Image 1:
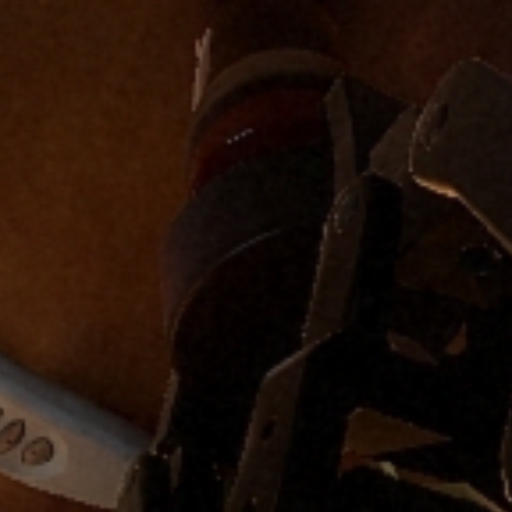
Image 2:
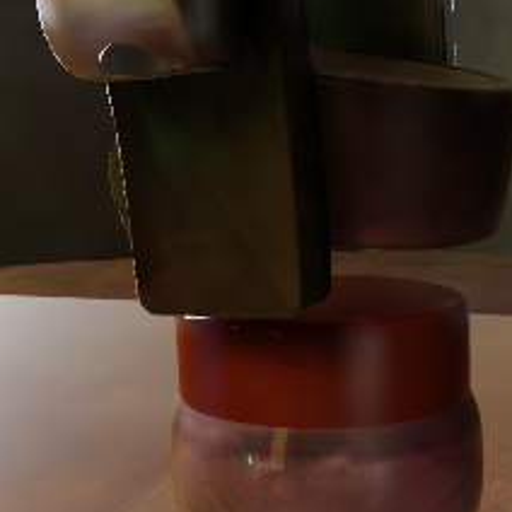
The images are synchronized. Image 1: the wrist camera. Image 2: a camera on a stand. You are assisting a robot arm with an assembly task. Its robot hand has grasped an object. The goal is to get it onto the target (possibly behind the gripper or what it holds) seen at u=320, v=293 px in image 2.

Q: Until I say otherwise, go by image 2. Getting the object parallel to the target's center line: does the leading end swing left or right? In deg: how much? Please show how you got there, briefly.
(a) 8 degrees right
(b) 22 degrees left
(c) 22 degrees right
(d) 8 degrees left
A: Leading end at (319, 199)
10 mm back along its center line: (327, 127)
If it were straight, that would be at (317, 125)
The difference has a component of 10.1 px right
At about 7.39 px/mm, that's 10.1 / 7.39 = 1.4 mm
Its rear end leans asin(1.4 / 10) = 8° that way, so its leading end points left
Answer: a
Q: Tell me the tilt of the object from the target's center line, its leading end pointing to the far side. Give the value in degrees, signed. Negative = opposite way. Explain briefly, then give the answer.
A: If it were straight, the object would be seen about 86° from end-on
It's seen about 77° from end-on
Its rear end leans 86 - 77 = 9° to the near side, so its leading end points to the far side
Answer: 9
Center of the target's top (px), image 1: (296, 214)
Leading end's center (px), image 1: (303, 253)
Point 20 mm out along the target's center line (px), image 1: (306, 276)
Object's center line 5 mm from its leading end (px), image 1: (309, 272)
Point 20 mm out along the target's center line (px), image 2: (318, 149)
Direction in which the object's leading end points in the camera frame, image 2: [-0.11, 0.93, 0.34]
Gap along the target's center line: 13.2 mm
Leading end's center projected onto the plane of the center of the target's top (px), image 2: (320, 293)
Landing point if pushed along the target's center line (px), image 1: (297, 214)
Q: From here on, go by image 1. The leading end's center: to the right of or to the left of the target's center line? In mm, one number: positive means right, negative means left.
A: 0.0
